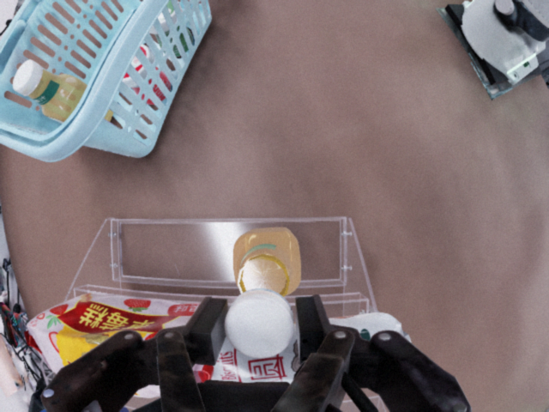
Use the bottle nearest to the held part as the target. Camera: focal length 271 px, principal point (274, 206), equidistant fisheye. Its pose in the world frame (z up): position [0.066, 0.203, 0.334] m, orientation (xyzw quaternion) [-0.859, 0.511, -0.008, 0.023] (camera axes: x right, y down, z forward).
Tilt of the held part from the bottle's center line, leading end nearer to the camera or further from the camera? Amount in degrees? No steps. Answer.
0.6° further
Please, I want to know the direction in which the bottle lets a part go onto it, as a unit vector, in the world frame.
[0.00, 0.00, -1.00]
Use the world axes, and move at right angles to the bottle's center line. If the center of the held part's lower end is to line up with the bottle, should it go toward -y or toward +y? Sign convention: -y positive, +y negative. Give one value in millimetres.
-8.7
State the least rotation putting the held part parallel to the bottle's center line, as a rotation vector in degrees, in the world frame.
[1, 0, 0]
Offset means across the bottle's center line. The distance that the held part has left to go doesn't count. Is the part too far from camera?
Yes
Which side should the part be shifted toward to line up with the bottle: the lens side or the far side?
the lens side
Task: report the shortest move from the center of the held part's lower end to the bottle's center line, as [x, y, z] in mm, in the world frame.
[18.1, 8.7, 0.0]
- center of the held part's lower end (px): (260, 318)
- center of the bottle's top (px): (263, 282)
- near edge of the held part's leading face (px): (266, 288)
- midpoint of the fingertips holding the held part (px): (262, 309)
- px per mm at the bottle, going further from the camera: 1.5
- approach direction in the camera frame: [0.01, 0.05, 1.00]
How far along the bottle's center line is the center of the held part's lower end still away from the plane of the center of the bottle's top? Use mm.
Hard to tell when looking along the axis: roughly 9 to 28 mm. A look from the side would settle it.
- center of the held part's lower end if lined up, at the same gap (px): (262, 287)
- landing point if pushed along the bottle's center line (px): (262, 311)
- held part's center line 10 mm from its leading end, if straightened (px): (259, 324)
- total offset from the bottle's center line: 20.1 mm
